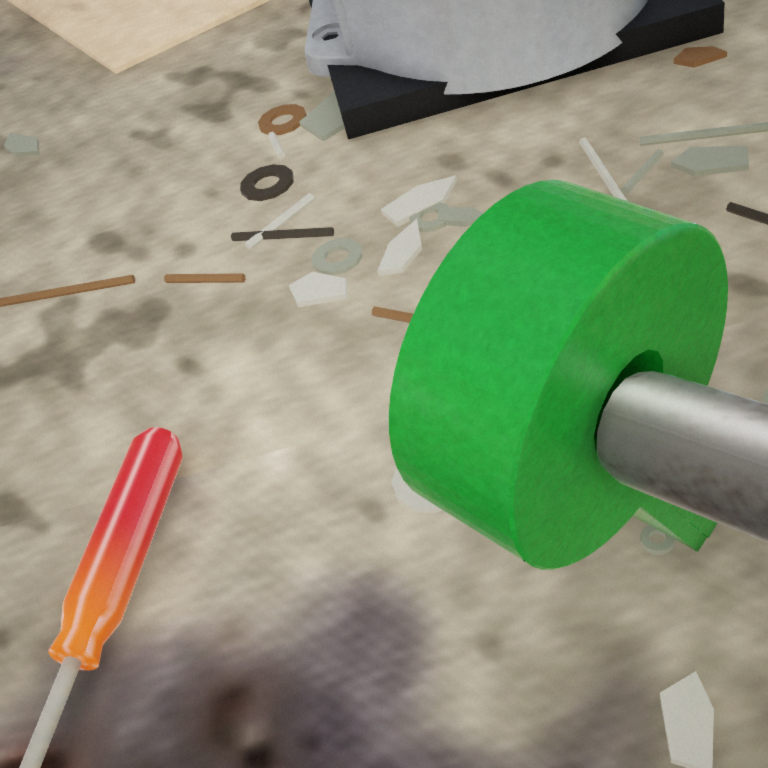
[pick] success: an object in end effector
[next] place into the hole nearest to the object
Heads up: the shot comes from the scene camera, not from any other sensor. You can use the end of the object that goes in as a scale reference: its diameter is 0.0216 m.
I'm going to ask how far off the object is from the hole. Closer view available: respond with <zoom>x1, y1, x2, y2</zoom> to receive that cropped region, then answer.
<zoom>458, 270, 768, 580</zoom>
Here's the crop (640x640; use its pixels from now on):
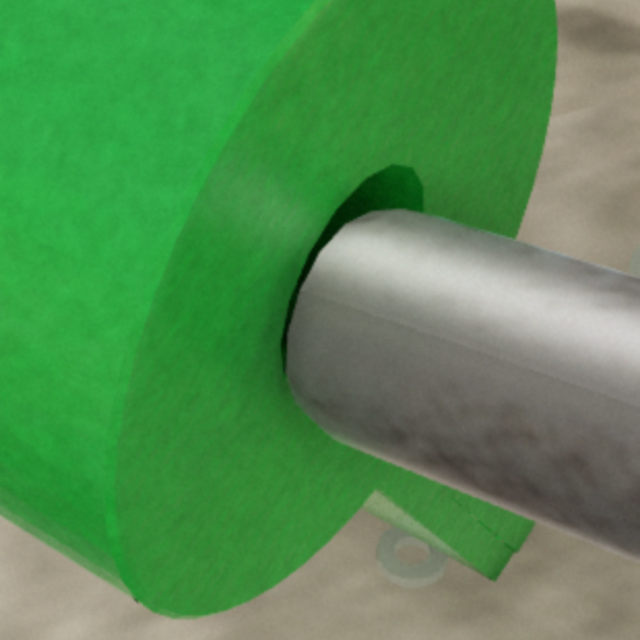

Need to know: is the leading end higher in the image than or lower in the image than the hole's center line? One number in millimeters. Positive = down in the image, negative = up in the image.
3.1

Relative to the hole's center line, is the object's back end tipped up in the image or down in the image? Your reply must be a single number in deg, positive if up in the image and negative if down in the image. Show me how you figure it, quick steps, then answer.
Leading end at (352, 316)
20 mm back along its center line: (554, 387)
If it were straight, that would be at (554, 414)
The difference has a component of 24.3 px up in the image
At about 11.9 px/mm, that's 24.3 / 11.9 = 2.0 mm
Its back end leans asin(2.0 / 20) = 6° that way, so its leading end points down in the image
=> 6

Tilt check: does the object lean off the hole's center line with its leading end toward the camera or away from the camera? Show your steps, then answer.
If it were straight, the object would be seen about 68° from end-on
It's seen about 60° from end-on
Its back end leans 68 - 60 = 8° toward the camera, so its leading end points away from the camera
=> away

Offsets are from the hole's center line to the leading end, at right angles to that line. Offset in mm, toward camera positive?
3.2 mm

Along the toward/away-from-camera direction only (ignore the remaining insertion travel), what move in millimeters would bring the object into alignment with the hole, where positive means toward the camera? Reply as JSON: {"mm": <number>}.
{"mm": -3.2}

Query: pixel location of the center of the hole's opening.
(354, 280)

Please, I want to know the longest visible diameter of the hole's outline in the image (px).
248 px

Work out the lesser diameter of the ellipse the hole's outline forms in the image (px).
99 px

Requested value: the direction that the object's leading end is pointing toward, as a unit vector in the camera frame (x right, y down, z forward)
[-0.67, -0.27, 0.69]

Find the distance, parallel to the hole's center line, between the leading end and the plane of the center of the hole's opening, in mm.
2.7 mm

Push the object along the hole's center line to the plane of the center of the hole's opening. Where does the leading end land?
(327, 304)
